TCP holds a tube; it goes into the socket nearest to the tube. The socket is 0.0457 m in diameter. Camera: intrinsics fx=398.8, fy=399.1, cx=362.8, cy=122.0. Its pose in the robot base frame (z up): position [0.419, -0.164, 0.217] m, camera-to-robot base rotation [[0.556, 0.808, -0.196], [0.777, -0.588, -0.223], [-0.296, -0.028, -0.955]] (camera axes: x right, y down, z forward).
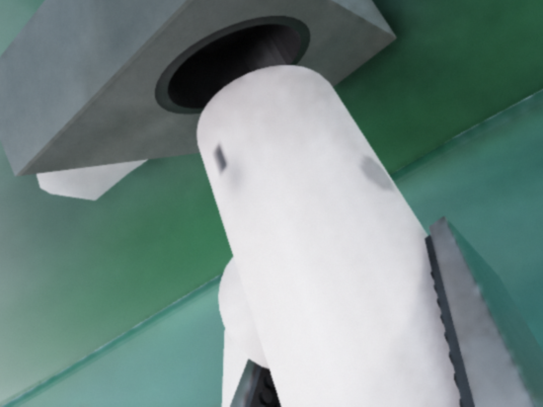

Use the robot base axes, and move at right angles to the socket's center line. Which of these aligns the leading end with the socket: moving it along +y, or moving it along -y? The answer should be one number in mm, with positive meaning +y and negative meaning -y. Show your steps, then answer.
Move right ≈ -0.8 mm, along [0.05, 0.90, -0.43]
Move farther from the camera ≈ -0.5 mm, along [-0.02, -0.43, -0.90]
y: -0.8 × 0.9 + -0.5 × -0.43 = -0.5 mm
Answer: -0.5
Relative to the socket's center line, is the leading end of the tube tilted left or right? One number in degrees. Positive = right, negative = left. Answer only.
3
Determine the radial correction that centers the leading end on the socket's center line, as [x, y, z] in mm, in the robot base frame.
[0.0, -0.5, 0.8]
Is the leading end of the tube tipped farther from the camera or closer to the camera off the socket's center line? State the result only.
farther
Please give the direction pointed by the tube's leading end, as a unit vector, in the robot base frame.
[-0.93, -0.07, -0.37]
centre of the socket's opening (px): (239, 69)
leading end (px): (268, 116)
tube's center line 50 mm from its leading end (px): (333, 252)
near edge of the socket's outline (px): (220, 37)
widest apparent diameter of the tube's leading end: 139 px
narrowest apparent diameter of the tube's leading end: 90 px
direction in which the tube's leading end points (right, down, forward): [-0.46, -0.70, 0.55]
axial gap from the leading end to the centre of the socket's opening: 18.6 mm
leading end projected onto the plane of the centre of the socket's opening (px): (241, 69)
